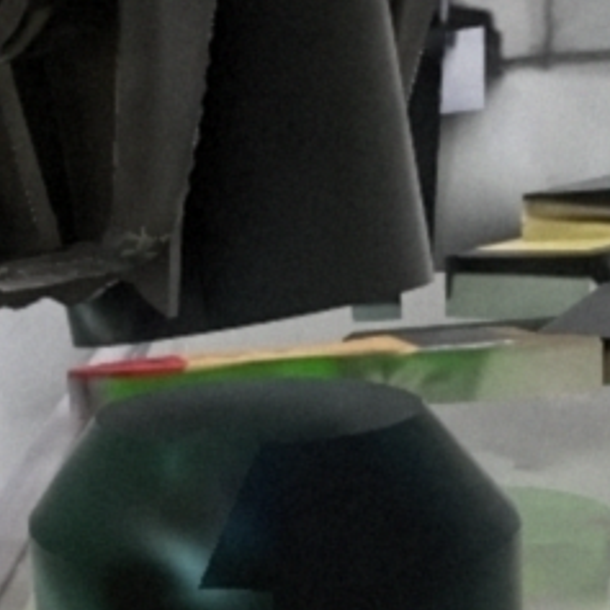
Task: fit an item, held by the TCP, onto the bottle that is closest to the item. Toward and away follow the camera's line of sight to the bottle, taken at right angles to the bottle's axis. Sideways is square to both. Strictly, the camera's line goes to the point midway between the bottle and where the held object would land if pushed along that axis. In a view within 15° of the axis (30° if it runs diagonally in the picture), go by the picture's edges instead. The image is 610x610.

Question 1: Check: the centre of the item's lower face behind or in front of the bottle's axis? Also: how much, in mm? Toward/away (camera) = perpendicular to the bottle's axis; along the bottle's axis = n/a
Behind, 0.6 mm
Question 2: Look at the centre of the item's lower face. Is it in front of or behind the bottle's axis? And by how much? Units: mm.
Behind, 0.6 mm
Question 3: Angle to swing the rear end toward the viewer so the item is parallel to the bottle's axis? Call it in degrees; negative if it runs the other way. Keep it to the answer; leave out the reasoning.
4.2
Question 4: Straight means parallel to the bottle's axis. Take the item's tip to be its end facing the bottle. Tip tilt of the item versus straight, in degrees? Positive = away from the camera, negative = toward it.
-4.2°
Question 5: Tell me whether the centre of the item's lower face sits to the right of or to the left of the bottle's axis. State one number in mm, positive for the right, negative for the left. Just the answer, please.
-0.2
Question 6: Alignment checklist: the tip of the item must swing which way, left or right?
left
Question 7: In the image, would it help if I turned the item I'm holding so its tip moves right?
No
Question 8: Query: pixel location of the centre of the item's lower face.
(243, 313)
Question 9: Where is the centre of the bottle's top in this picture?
(251, 407)
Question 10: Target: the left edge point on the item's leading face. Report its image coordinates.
(73, 344)
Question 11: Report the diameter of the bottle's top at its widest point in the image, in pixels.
354 px
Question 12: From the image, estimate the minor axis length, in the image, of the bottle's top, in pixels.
72 px
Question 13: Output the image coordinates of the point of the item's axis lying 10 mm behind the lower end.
(214, 153)
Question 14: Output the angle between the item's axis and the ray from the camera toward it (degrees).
86.0°
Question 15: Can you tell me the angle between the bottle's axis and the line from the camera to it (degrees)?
77.5°
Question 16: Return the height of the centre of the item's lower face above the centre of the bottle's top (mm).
5.8 mm
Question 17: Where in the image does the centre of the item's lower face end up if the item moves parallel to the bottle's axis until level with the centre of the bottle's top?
(248, 404)
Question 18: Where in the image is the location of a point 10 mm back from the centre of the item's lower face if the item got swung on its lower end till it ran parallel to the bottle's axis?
(235, 150)
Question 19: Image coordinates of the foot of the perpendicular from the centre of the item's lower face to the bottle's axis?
(246, 315)
